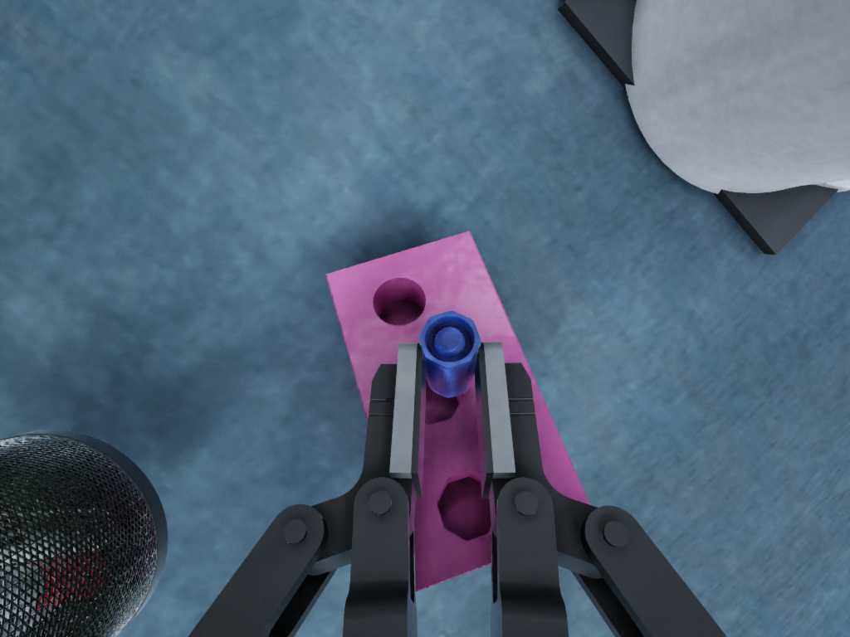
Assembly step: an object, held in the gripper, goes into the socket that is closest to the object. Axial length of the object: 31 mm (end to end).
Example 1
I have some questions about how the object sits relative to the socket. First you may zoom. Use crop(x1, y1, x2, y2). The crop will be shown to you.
crop(370, 330, 520, 480)
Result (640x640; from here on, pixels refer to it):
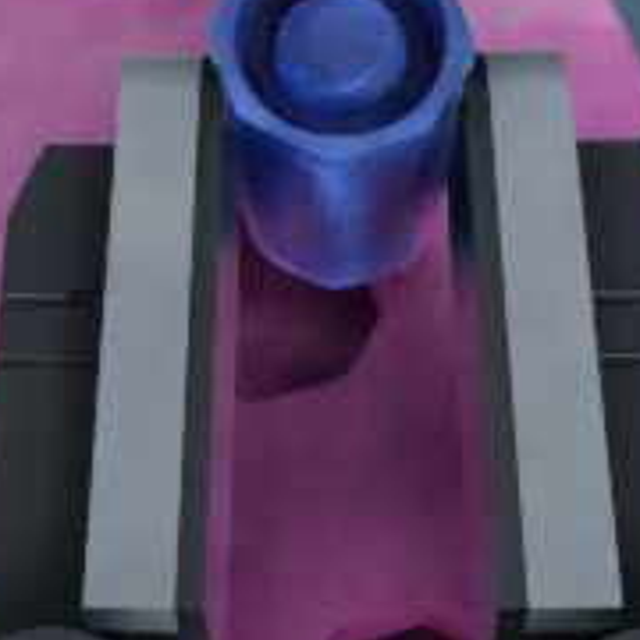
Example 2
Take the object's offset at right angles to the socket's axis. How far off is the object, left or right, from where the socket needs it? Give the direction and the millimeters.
6.1 mm right
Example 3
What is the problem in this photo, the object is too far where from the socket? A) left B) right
B
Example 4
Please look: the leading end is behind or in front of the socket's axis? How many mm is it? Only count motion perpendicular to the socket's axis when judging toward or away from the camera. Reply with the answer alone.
2.8 mm behind
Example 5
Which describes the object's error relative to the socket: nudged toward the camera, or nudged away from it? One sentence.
It's nudged away from the camera.
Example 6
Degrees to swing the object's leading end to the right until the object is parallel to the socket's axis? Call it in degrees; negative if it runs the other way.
-1
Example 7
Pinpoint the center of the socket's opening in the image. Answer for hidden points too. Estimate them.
(263, 273)
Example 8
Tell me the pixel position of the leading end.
(341, 189)
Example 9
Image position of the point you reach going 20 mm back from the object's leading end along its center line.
(341, 96)
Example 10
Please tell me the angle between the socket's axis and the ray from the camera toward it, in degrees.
15
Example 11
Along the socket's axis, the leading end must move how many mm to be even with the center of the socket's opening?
13.2 mm
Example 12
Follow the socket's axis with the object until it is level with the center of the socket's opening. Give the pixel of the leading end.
(339, 238)
